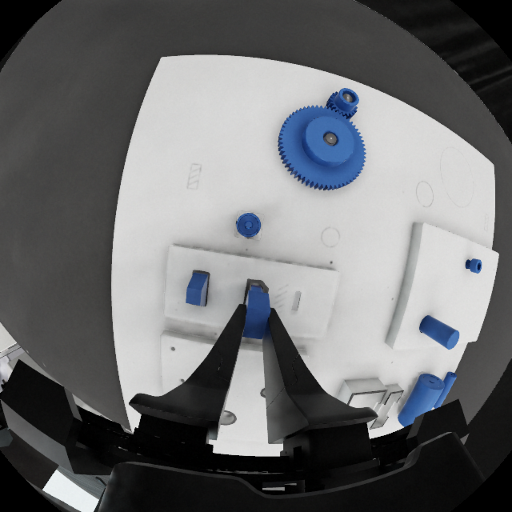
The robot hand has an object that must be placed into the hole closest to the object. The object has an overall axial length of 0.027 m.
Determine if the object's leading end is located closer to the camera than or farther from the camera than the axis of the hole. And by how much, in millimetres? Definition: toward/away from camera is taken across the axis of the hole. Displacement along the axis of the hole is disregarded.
Closer, 1.6 mm
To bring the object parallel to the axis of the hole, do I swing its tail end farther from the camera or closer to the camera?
Closer
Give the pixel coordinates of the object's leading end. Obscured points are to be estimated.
(254, 296)
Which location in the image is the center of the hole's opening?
(255, 297)
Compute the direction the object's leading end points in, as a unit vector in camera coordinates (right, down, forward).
[-0.01, -0.40, 0.92]
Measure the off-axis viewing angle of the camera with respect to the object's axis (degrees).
34°
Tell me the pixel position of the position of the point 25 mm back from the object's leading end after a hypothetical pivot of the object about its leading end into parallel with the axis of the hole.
(255, 310)
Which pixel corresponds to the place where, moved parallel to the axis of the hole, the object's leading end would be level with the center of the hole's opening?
(254, 295)
